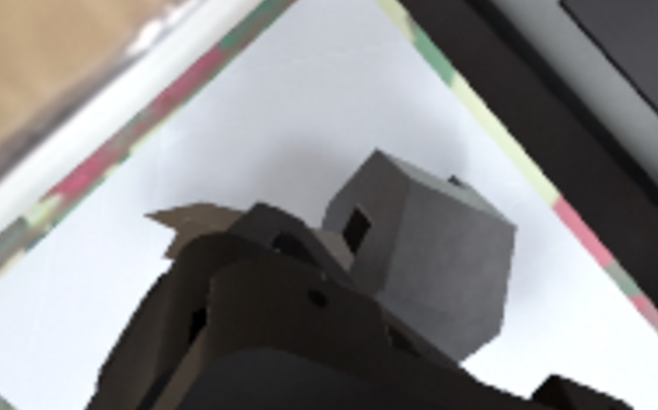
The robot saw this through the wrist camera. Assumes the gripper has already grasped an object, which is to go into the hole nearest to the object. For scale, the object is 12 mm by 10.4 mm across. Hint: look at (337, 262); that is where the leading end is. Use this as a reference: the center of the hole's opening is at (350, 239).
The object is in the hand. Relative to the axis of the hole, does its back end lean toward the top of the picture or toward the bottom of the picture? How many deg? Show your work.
Leading end at (337, 262)
50 mm back along its center line: (177, 228)
If it were straight, that would be at (175, 200)
The difference has a component of 23.7 px toward the bottom of the picture
At about 4.12 px/mm, that's 23.7 / 4.12 = 5.8 mm
Its back end leans asin(5.8 / 50) = 7° that way, so its leading end points toward the top of the picture
=> down, 7 degrees
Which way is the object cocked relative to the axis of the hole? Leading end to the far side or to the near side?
far side
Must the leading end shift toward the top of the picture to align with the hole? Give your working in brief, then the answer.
Leading end at (337, 262), hole at (350, 239)
Gap along the axis ≈ 2.5 mm
Pushed straight in, it lands at (345, 265)
Its miss has a component of 26.0 px toward the bottom of the picture
Scale that way ≈ 3.49 px/mm
Offset = 26.0 / 3.49 = 7.4 mm
=> yes
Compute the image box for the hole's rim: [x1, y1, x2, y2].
[331, 204, 371, 277]
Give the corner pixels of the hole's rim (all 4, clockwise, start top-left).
(356, 204), (371, 224), (344, 277), (331, 253)
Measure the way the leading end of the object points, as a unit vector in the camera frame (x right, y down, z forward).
[0.76, 0.32, 0.56]
